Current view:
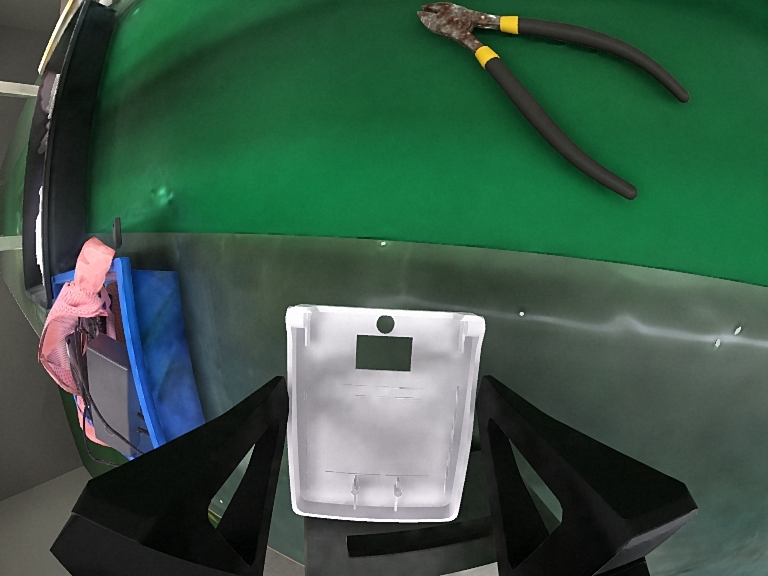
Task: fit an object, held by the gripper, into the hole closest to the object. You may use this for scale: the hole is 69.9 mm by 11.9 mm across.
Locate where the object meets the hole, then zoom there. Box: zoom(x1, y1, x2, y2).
zoom(70, 106, 540, 576)
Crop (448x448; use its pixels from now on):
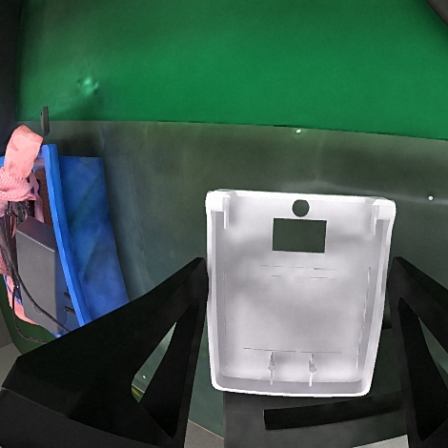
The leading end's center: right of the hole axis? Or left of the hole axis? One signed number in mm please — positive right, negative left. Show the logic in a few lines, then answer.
Leading end at (290, 389), hole at (345, 410)
Gap along the axis ≈ 5.0 mm
Pushed straight in, it lands at (290, 396)
Its miss has a component of 57.1 px left
Scale that way ≈ 2.29 px/mm
Offset = 57.1 / 2.29 = 24.9 mm
Answer: -24.9
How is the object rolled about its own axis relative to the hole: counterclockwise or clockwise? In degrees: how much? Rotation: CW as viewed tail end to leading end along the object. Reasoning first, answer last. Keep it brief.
Across its leading end, its midline runs from (216, 383) to (364, 389)
Matched to the hole, that would run from (214, 391) to (361, 381)
So it's rolled about 10° clockwise
Answer: Clockwise, 10°
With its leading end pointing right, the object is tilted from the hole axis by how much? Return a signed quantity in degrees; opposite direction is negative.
1
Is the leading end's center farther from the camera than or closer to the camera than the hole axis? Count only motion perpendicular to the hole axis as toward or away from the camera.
Farther
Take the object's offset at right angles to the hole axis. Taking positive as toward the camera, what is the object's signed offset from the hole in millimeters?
-4.9 mm
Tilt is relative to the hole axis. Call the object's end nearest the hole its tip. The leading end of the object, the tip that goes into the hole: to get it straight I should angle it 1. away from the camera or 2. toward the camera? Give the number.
1
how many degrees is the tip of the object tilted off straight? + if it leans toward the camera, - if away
+6°
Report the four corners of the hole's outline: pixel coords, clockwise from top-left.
(262, 409), (411, 387), (422, 403), (265, 430)
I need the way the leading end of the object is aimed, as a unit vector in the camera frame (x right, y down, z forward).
[-0.05, 1.00, 0.06]
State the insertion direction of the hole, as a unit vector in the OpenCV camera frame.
[-0.06, 0.99, 0.16]
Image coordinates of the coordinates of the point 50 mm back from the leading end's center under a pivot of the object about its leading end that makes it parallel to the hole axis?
(296, 297)
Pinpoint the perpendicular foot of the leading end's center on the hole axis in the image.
(347, 403)
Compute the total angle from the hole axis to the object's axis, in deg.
6°
